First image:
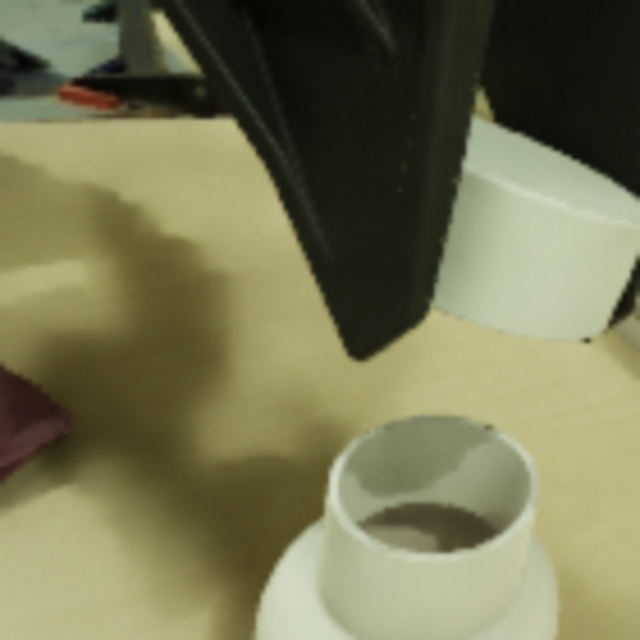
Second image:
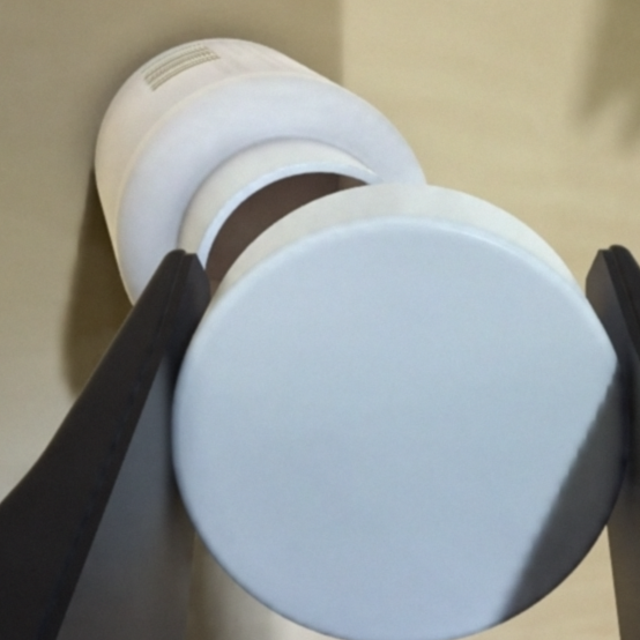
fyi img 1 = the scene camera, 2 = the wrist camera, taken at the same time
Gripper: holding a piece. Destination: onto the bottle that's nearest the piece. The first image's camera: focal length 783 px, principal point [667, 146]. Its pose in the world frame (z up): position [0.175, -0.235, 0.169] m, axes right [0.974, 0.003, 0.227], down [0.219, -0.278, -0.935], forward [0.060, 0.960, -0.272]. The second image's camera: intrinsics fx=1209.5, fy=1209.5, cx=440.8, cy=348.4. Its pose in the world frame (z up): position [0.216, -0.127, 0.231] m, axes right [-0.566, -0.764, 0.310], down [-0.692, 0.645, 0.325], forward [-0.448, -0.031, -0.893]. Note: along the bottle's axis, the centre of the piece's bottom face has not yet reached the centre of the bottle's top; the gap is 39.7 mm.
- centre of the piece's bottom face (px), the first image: [474, 266]
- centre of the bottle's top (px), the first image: [438, 478]
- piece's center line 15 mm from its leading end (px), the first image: [513, 177]
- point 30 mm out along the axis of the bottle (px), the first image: [466, 321]
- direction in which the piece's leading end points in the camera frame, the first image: [-0.42, 0.90, 0.07]
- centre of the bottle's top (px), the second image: [316, 283]
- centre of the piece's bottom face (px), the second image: [400, 384]
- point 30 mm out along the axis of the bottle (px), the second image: [372, 354]
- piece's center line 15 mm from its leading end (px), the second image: [401, 432]
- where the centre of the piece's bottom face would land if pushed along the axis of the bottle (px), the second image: [320, 283]
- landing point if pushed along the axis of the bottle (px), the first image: [436, 479]
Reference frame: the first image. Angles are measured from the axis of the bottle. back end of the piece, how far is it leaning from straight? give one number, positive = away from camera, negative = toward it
+9°
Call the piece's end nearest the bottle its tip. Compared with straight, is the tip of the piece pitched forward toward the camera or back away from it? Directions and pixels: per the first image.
The tip is pitched forward toward the camera.
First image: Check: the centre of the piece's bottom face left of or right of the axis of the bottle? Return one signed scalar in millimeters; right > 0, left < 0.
0
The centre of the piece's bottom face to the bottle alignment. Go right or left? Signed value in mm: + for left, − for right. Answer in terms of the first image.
0
